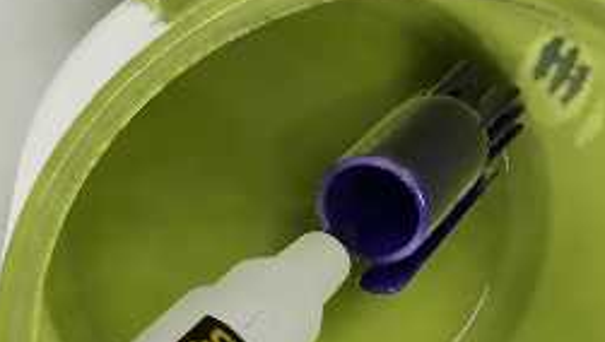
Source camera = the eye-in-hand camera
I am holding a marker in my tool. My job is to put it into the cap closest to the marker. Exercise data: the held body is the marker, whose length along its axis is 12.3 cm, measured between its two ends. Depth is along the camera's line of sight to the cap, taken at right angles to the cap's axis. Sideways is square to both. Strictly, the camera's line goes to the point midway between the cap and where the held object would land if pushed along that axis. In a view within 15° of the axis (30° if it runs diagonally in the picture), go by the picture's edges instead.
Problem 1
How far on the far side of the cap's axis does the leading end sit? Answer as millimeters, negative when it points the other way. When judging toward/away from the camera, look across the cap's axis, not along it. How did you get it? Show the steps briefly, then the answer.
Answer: Leading end at [352, 230], cap at [370, 210]
Gap along the axis ≈ 18.0 mm
Pushed straight in, it lands at [409, 173]
Its miss has a component of 54.1 px closer to the camera
Scale that way ≈ 6.78 px/mm
Offset = 54.1 / 6.78 = 8.0 mm
=> -8.0
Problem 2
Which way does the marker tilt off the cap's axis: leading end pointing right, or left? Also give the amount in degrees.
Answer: Right, 1°
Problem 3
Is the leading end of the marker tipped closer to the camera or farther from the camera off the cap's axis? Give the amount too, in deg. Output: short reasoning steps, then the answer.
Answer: Leading end at [352, 230]
20 mm back along its center line: [269, 309]
If it were straight, that would be at [280, 303]
The difference has a component of 12.2 px farther from the camera
At about 7.12 px/mm, that's 12.2 / 7.12 = 1.7 mm
Its rear end leans asin(1.7 / 20) = 5° that way, so its leading end points closer to the camera
=> Closer, 5°
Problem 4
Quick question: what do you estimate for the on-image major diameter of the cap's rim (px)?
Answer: 100 px
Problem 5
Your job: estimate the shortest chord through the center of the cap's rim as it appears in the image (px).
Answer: 86 px
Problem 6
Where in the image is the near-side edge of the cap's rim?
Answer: [401, 179]
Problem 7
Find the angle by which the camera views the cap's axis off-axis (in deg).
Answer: 33°
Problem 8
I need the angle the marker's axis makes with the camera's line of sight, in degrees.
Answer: 39°
